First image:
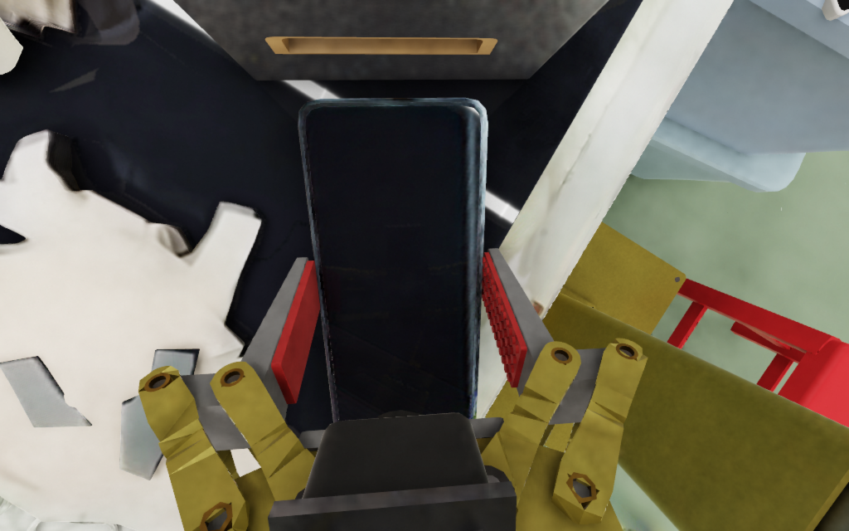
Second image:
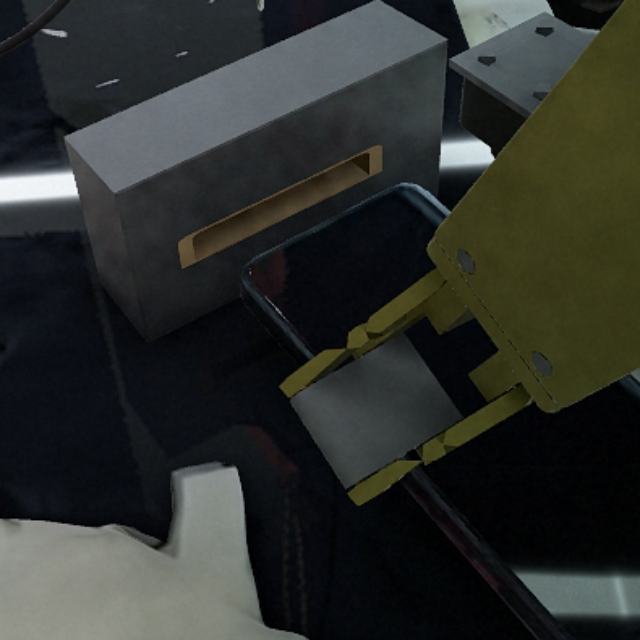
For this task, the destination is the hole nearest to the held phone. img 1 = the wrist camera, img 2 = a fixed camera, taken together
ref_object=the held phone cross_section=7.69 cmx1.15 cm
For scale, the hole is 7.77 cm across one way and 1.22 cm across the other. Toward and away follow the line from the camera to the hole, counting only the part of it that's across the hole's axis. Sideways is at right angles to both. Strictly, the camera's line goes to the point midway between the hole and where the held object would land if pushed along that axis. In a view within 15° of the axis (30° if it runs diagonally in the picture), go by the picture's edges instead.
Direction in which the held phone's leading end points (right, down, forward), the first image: [-0.03, -0.97, -0.24]
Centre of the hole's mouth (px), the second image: (283, 204)
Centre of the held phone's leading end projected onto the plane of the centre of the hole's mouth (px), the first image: (390, 46)
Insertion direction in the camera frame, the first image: [-0.04, -0.99, -0.16]
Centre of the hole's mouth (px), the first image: (385, 46)
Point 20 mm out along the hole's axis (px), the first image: (387, 99)
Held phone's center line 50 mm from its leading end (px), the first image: (398, 222)
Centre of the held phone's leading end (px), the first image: (393, 99)
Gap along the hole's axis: 20.2 mm
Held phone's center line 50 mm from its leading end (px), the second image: (413, 322)

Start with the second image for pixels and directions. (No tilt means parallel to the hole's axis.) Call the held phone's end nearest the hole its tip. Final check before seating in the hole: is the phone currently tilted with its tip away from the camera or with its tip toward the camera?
It is tilted with its tip 4.3° toward the camera.

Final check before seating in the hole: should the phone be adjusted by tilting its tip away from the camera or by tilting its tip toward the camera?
It should be adjusted by tilting its tip 4.3° away from the camera.
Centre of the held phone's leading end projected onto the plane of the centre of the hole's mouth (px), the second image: (288, 201)
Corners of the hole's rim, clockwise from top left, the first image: (279, 38), (484, 39), (476, 53), (289, 53)
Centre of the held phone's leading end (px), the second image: (321, 230)

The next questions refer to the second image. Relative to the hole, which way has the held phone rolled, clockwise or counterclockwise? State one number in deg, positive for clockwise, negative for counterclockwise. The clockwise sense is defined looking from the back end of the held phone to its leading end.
-2.3

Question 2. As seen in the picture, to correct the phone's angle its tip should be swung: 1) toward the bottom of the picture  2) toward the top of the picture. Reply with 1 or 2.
1

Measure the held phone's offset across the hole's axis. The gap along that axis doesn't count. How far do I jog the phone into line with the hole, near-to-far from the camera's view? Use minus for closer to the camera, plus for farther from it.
-1.0 mm
